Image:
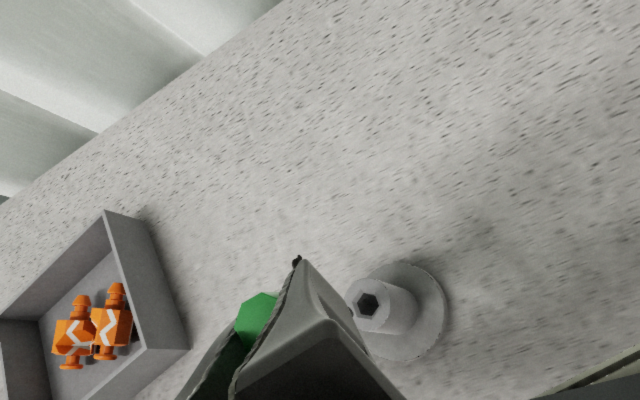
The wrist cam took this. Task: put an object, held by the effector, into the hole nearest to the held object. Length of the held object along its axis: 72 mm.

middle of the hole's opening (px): [366, 303]
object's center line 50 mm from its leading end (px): [297, 321]
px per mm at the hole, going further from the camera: 2.2
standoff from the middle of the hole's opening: 14 mm
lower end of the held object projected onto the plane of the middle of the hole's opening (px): [365, 316]
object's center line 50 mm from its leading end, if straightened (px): [277, 301]
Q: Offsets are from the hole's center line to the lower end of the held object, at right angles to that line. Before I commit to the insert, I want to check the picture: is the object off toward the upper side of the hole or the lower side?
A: It's off toward the lower side in the picture.
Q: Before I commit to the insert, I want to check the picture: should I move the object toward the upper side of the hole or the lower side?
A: Move it toward the upper side in the picture.
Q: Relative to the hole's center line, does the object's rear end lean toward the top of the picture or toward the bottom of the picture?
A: down
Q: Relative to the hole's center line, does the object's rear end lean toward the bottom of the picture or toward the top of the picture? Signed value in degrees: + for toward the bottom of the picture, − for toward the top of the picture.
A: 5
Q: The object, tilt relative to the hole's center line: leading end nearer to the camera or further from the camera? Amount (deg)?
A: further, 9°
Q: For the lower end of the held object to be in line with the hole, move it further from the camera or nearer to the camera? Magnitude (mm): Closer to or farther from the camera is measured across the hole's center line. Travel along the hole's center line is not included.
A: further, 1 mm
